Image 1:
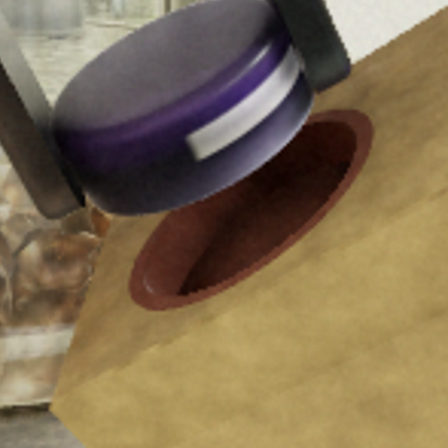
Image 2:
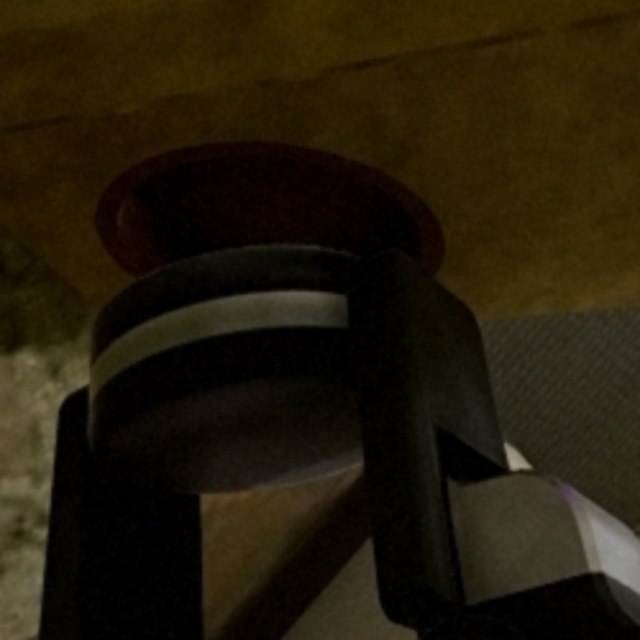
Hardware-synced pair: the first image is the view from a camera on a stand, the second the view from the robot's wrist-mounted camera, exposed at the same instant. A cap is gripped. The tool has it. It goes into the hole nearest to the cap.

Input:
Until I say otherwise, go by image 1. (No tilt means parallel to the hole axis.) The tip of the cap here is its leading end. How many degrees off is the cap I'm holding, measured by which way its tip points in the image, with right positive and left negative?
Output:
-9°
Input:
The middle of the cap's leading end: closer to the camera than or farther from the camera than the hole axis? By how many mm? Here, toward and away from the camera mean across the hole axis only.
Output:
2.2 mm farther
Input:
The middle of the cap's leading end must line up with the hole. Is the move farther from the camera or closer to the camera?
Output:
closer
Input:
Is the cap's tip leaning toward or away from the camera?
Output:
It's leaning away from the camera.
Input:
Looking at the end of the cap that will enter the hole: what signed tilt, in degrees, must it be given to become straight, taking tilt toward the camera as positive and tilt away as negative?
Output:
7°
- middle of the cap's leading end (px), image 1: [199, 140]
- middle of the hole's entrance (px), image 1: [245, 205]
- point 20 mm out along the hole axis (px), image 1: [172, 110]
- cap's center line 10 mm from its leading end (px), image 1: [172, 87]
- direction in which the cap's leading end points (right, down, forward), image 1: [0.43, 0.73, 0.53]
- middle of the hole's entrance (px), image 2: [269, 244]
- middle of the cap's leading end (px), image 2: [251, 324]
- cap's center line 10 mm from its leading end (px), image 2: [258, 400]
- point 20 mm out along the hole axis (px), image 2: [254, 384]
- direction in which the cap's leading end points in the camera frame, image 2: [-0.14, -0.76, 0.63]
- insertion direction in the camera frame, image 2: [0.06, -0.77, 0.63]
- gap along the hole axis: 12.9 mm
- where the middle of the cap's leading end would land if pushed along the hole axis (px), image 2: [261, 236]
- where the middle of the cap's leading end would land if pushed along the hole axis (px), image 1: [245, 200]
